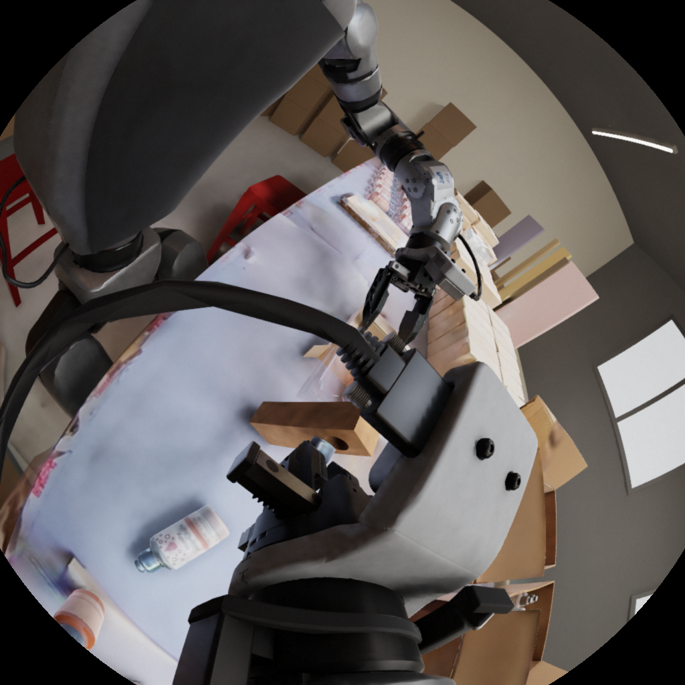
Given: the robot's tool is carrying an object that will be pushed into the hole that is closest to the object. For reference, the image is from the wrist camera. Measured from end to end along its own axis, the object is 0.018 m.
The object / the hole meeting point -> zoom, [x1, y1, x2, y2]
[260, 380, 360, 480]
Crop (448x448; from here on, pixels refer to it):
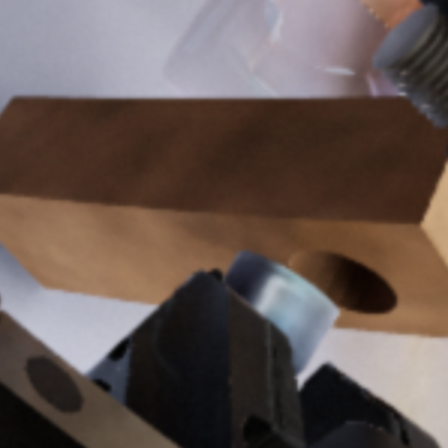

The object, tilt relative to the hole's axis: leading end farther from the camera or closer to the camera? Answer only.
closer

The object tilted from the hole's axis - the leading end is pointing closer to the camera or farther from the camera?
closer

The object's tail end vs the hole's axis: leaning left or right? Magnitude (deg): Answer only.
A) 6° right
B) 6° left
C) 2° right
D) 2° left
B

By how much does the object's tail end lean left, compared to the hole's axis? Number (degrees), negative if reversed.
6

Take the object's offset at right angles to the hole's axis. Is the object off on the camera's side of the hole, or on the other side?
the camera's side

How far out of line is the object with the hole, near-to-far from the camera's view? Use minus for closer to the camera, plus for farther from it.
-6.5 mm
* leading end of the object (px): (288, 283)
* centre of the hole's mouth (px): (343, 283)
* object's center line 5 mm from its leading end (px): (271, 310)
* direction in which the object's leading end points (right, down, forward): [0.49, -0.70, 0.52]
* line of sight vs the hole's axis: 64°
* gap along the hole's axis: 7.0 mm
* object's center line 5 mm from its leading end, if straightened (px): (275, 310)
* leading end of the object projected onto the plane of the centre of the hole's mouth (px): (306, 246)
